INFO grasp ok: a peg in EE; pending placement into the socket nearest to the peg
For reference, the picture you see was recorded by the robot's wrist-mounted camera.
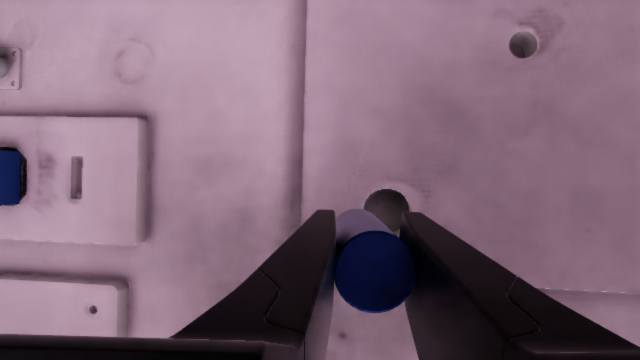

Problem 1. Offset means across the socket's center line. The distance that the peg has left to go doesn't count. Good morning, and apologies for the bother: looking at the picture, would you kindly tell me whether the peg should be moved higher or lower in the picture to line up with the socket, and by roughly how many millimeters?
Higher, by 4.7 mm

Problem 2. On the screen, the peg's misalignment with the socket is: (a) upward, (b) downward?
(b) downward

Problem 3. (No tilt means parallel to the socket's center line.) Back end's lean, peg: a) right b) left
a

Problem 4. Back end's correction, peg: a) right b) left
b

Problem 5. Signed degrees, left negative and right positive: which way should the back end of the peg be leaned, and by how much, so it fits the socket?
-7°

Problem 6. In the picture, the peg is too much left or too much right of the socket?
Too much left

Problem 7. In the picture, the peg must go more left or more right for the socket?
More right
